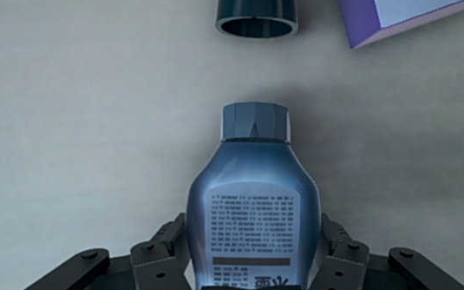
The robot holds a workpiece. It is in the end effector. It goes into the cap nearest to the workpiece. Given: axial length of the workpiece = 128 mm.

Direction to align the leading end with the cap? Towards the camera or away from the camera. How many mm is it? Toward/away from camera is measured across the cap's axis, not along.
2.6 mm away

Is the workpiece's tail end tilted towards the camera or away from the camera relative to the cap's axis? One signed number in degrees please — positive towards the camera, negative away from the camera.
15

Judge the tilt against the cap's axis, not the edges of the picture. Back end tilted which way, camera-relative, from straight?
Toward the camera.
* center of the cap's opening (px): [257, 29]
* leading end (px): [255, 111]
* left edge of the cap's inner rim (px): [220, 27]
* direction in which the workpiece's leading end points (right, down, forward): [0.02, -1.00, 0.02]
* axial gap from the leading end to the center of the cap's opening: 38.7 mm
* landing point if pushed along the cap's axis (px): [256, 27]
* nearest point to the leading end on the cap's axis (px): [256, 111]
